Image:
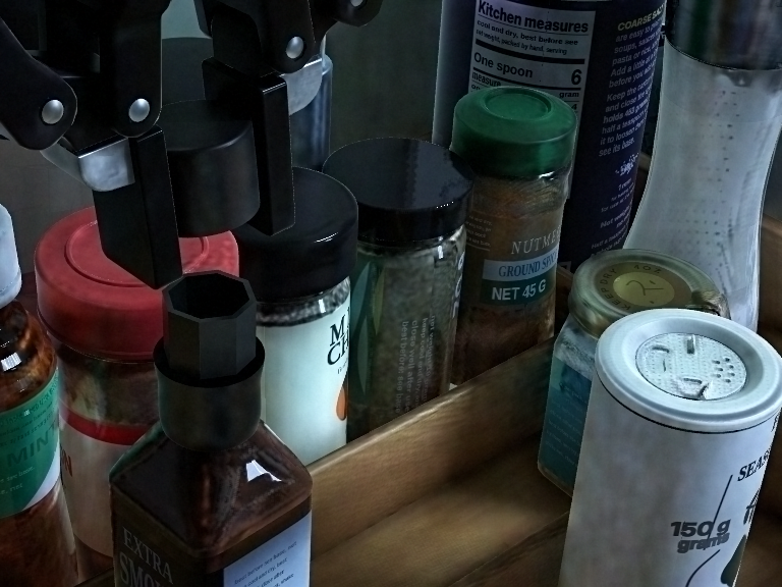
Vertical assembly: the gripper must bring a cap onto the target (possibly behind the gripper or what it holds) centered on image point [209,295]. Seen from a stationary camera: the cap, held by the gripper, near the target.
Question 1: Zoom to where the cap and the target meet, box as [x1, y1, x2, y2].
[60, 50, 360, 350]
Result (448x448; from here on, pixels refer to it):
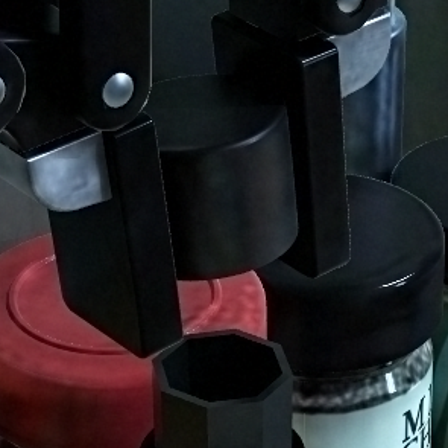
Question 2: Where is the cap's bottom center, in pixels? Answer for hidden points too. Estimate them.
(210, 237)
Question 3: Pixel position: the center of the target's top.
(222, 366)
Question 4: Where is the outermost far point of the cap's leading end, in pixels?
(210, 197)
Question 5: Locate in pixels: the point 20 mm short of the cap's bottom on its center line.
(191, 113)
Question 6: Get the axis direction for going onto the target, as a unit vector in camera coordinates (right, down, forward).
[-0.06, 0.83, 0.56]
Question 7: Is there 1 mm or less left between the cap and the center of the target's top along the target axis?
No
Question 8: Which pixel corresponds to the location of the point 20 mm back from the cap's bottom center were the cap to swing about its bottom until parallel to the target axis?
(208, 115)
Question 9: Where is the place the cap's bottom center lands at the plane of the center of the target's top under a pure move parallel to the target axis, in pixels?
(212, 362)
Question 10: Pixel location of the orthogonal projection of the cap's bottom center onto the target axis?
(220, 241)
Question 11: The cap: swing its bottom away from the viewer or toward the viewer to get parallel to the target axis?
Away
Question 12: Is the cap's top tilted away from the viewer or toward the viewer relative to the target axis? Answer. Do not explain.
Away
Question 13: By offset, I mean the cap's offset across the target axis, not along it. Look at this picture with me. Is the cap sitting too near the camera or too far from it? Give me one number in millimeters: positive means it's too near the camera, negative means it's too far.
-1.2 mm
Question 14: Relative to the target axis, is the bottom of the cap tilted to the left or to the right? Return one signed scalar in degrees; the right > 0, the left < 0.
7
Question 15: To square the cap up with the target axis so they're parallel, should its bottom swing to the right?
No
